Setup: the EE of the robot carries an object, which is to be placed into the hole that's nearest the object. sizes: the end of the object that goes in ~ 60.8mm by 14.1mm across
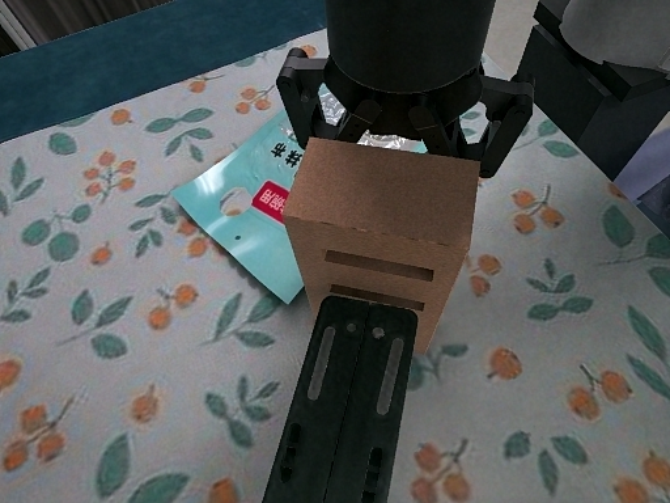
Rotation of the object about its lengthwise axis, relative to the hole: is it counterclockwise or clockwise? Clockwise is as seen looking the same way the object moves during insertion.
Counterclockwise
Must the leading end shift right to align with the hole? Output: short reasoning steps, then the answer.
Leading end at (371, 306), hole at (375, 297)
Gap along the axis ≈ 6.0 mm
Pushed straight in, it lands at (373, 297)
Its miss has a component of 2.1 px left
Scale that way ≈ 1.58 px/mm
Offset = 2.1 / 1.58 = 1.3 mm
Answer: Yes
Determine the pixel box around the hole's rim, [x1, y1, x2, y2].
[327, 282, 425, 311]
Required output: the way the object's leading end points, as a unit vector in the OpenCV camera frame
[0.25, -0.84, 0.48]
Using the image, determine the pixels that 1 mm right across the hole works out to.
1.6
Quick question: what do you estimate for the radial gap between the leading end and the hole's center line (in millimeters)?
2.6 mm
